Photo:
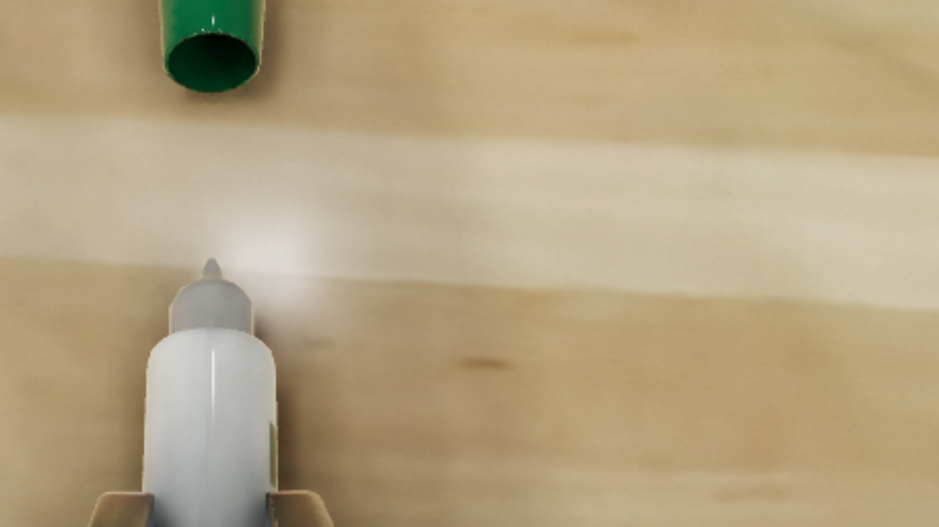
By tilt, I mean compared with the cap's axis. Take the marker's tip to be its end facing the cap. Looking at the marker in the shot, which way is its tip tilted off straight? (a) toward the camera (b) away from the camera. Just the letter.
b
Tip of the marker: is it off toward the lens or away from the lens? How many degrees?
Away from the lens, 2.9°
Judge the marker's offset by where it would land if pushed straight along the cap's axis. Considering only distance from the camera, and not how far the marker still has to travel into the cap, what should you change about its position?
Move it closer to the camera
